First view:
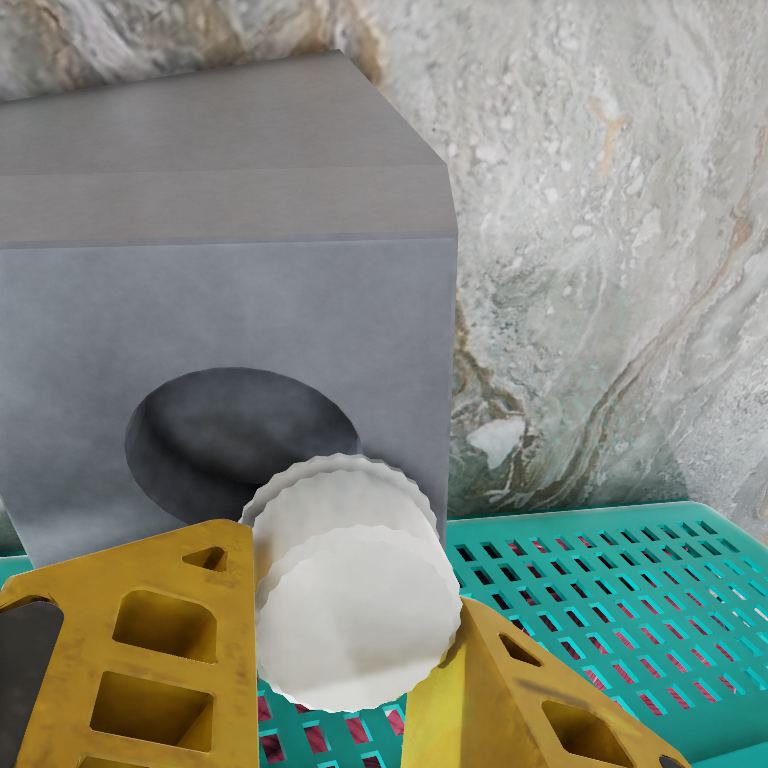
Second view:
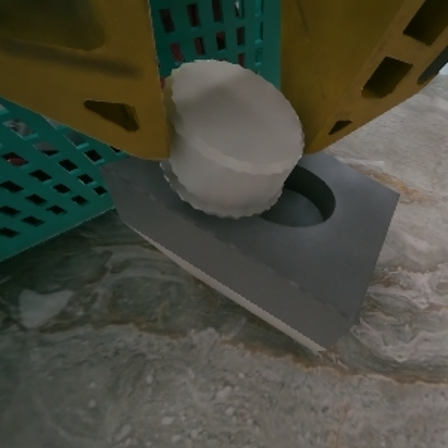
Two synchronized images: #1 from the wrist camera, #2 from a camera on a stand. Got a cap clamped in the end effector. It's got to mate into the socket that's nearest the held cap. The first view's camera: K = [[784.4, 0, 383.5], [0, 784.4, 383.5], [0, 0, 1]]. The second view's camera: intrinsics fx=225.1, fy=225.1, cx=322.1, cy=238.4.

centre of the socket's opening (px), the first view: (245, 460)
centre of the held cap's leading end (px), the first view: (336, 548)
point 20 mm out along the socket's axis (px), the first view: (226, 565)
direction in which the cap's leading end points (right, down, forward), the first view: [-0.19, -0.32, 0.93]
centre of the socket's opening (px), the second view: (286, 189)
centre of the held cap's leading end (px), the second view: (229, 167)
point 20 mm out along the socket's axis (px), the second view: (301, 133)
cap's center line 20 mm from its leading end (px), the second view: (244, 114)
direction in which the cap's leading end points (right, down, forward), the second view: [-0.50, 0.33, 0.80]
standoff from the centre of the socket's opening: 6.5 mm
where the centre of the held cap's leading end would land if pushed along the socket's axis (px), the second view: (228, 185)
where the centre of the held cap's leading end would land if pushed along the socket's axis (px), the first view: (337, 517)
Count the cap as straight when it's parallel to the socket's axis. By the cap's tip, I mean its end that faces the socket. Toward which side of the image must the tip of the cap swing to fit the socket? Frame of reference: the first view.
Right
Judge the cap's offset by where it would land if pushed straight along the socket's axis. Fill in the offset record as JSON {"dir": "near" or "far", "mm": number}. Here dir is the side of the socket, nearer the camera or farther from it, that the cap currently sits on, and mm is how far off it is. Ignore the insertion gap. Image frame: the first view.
{"dir": "far", "mm": 10.9}
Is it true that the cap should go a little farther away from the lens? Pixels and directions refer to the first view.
No
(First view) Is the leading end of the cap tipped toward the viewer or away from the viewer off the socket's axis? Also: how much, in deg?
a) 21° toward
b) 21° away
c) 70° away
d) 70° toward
b
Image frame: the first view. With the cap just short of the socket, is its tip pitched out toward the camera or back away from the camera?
Back away from the camera
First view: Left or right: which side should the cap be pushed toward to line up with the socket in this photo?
left
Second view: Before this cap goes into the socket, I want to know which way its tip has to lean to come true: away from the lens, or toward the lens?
Toward the lens
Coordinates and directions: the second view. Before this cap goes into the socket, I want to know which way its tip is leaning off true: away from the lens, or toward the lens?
Away from the lens
